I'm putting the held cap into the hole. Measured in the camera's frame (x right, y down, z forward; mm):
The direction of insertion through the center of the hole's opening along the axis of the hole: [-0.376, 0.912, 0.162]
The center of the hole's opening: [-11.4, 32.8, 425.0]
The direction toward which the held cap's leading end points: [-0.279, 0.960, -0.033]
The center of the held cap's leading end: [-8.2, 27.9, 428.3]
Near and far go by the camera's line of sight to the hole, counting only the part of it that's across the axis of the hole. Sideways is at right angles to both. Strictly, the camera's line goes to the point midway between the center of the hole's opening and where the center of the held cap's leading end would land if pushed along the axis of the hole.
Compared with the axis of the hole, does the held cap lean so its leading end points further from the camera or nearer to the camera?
Nearer

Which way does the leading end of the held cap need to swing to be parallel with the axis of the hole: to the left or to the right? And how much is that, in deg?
Left, 6.2°

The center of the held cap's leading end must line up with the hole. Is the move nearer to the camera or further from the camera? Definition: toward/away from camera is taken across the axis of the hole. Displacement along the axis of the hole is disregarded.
Nearer
